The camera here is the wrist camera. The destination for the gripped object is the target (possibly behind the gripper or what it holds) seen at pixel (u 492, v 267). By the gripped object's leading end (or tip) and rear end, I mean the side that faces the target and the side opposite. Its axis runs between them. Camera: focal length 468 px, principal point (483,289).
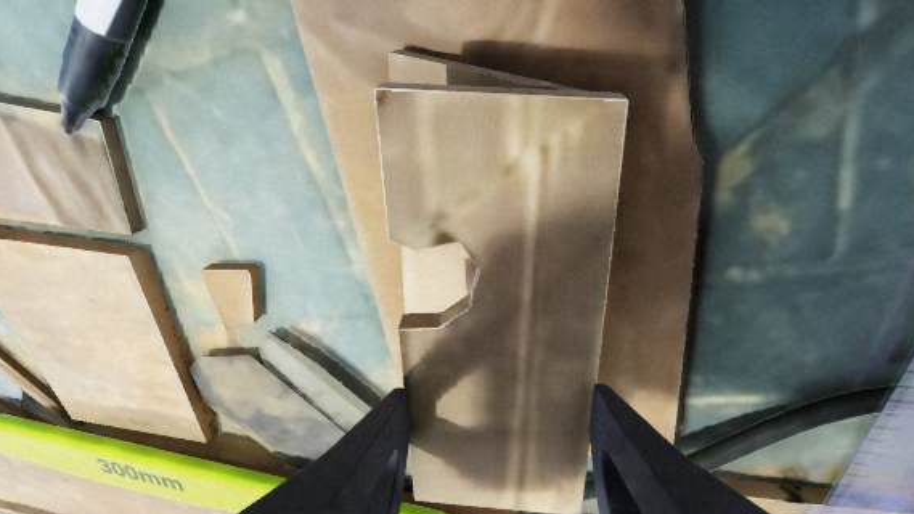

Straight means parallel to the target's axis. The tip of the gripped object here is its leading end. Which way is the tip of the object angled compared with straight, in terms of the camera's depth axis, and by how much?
Away from the camera, 8°
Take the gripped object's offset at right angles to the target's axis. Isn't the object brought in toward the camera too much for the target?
No
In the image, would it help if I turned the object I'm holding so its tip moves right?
Yes
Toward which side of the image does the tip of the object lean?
Left
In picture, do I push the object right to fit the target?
No
